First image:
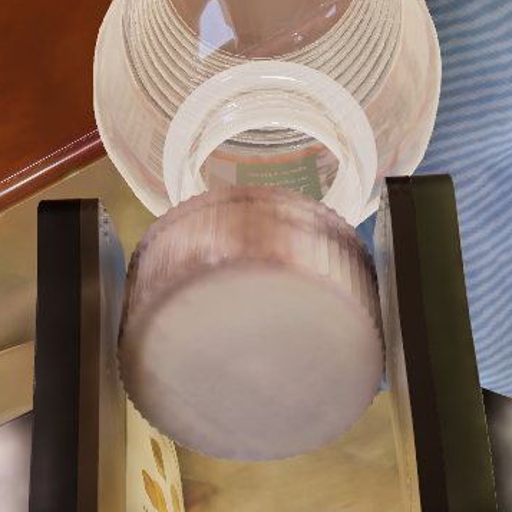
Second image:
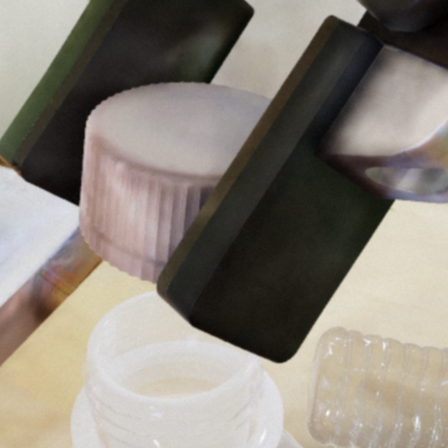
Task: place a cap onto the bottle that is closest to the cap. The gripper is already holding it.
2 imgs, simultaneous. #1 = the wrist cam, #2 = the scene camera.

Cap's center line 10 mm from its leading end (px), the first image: (250, 341)
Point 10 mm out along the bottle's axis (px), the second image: (169, 288)

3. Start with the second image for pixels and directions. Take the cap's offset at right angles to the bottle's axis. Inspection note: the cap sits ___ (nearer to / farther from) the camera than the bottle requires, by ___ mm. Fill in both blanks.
Nearer to, 1 mm

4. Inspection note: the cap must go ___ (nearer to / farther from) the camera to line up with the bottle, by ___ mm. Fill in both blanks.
Farther from, 1 mm
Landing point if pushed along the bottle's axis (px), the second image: (200, 346)
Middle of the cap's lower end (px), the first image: (250, 289)
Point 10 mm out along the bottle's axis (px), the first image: (272, 230)

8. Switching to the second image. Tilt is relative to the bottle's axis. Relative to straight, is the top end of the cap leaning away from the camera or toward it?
It leans 4 degrees away from the camera.
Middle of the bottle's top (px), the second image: (173, 343)
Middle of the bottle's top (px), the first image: (270, 201)
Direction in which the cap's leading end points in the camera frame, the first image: [0.06, -0.53, 0.85]
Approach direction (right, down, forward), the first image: [0.06, -0.40, 0.91]
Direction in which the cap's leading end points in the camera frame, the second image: [-0.10, 0.90, 0.43]
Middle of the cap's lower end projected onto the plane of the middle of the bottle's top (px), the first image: (250, 220)
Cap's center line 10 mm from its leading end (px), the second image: (199, 159)

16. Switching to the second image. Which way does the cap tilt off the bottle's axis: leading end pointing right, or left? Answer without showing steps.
Left

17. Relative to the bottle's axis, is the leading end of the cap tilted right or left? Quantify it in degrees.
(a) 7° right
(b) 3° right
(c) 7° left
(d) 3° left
c
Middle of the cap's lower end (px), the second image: (193, 225)

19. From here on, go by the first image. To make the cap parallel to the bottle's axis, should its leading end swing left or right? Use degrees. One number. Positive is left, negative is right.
1
